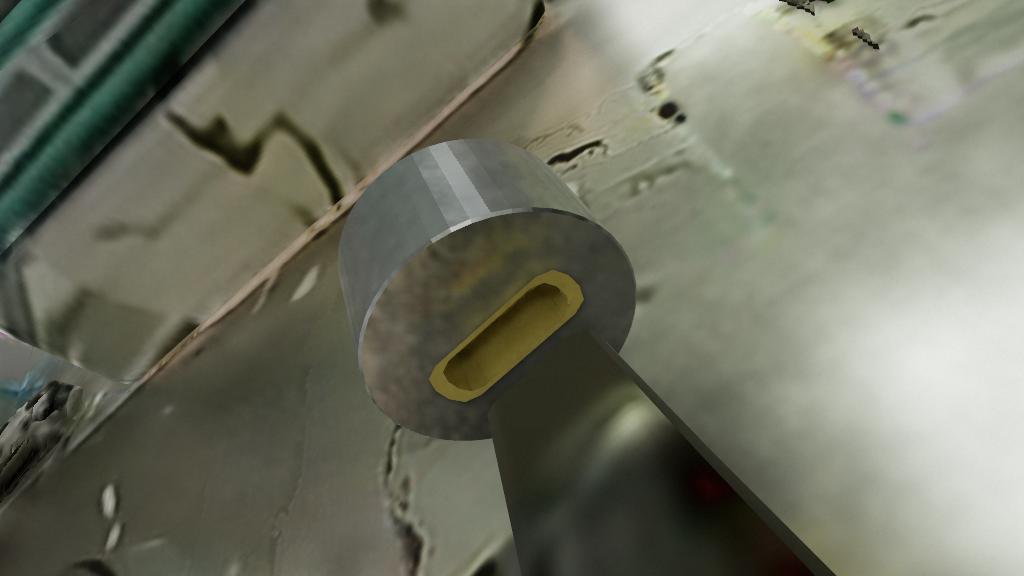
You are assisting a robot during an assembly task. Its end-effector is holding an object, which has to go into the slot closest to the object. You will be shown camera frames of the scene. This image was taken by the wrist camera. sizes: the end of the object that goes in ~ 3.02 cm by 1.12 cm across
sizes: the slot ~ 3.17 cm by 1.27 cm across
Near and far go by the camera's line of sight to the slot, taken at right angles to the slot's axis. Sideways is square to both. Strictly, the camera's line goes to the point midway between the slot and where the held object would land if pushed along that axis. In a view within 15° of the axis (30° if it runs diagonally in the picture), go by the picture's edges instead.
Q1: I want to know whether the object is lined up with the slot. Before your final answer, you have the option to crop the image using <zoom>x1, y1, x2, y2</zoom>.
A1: <zoom>250, 26, 800, 576</zoom>
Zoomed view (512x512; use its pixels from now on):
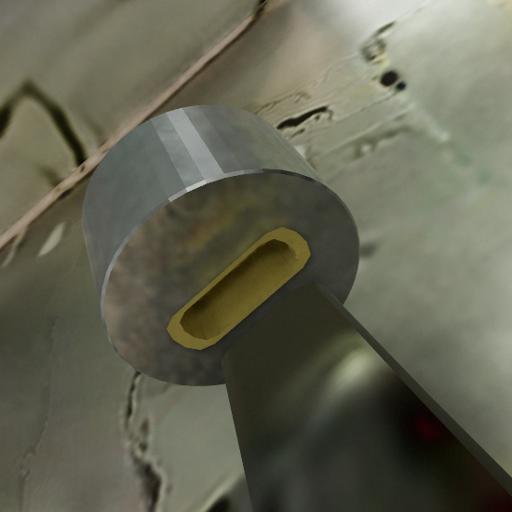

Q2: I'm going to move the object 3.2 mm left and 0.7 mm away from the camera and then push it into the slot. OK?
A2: No. Swing the object's rear end 9° away from the camera, pivoting on its leading end. Then make that move, and slide it straight in.

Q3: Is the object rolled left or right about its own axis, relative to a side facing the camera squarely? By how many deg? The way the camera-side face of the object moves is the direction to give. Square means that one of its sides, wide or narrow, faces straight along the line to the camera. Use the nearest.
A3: Left, 18°
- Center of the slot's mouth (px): [239, 291]
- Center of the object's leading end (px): [277, 332]
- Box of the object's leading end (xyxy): [220, 280, 333, 380]
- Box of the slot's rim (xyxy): [179, 239, 298, 339]
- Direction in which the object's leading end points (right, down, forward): [-0.26, -0.45, 0.85]
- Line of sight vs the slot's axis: 44°
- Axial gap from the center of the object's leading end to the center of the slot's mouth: 17.0 mm
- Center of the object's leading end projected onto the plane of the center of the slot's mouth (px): [250, 283]
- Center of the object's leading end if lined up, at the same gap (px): [265, 341]
